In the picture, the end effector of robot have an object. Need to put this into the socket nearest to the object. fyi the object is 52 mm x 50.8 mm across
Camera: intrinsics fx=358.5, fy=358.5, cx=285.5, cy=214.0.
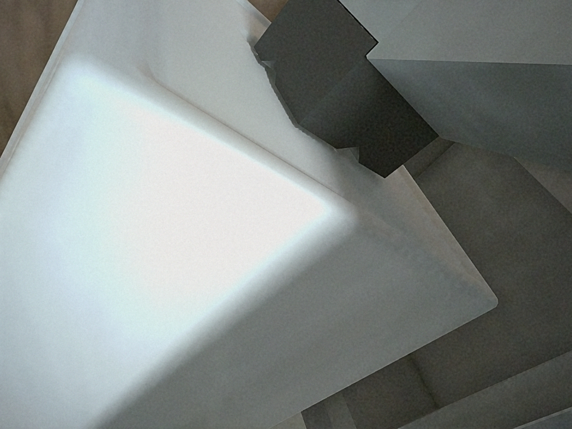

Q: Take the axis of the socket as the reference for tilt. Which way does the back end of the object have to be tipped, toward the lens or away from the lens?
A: Away from the lens

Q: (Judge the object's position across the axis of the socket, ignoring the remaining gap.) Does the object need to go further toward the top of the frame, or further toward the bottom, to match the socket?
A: Further toward the top

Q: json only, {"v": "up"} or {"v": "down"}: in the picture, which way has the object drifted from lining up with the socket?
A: {"v": "down"}

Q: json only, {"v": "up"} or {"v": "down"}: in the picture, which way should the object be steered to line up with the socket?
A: {"v": "up"}

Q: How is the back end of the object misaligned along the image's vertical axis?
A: Tilted up

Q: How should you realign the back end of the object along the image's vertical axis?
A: Tilt it down

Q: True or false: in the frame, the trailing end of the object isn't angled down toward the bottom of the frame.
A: True

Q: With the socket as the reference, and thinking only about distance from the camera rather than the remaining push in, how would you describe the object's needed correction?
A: Closer to the camera

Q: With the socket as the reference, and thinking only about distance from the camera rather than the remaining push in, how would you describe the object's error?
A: Further from the camera than the target

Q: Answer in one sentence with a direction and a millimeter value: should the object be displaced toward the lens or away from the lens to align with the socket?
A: It should be displaced 11.6 mm toward the lens.
